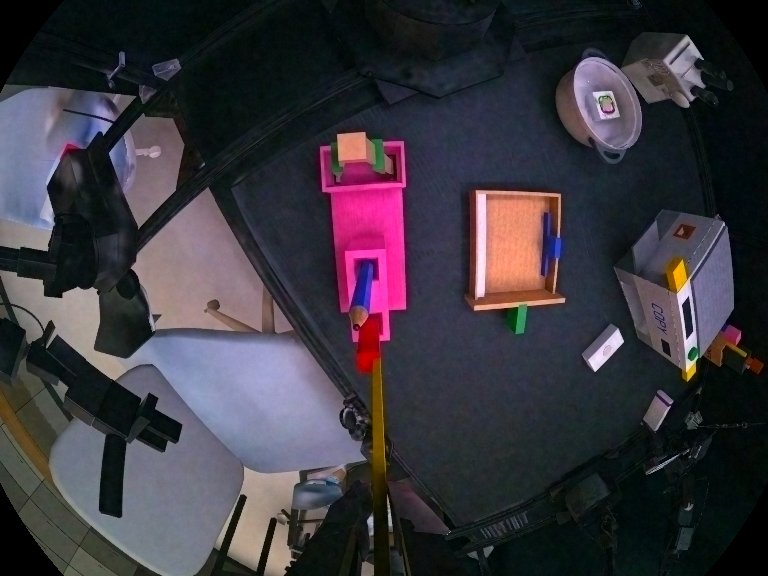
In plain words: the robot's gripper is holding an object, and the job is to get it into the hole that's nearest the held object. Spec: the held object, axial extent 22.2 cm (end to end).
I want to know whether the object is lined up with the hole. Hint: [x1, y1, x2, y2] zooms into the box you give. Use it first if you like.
[330, 280, 430, 380]
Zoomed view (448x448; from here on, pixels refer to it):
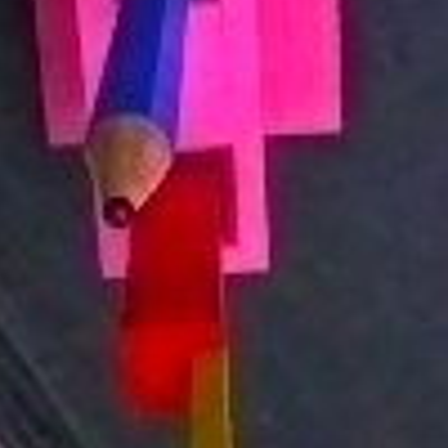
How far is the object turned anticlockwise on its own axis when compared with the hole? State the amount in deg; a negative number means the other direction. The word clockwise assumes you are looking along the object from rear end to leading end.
1
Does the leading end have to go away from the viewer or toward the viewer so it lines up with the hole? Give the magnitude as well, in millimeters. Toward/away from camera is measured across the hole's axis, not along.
away, 3 mm
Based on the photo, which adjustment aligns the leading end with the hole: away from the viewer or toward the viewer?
away
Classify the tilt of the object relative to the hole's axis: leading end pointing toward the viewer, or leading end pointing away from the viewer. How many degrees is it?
away, 1°
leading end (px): (179, 209)
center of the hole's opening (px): (179, 199)
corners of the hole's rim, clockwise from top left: (120, 151), (232, 145), (237, 246), (129, 250)
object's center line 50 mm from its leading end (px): (176, 337)
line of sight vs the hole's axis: 25°
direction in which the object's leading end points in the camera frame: [-0.03, -0.28, 0.96]
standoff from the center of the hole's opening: 12 mm
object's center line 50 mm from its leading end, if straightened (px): (170, 344)
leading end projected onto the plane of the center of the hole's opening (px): (181, 184)
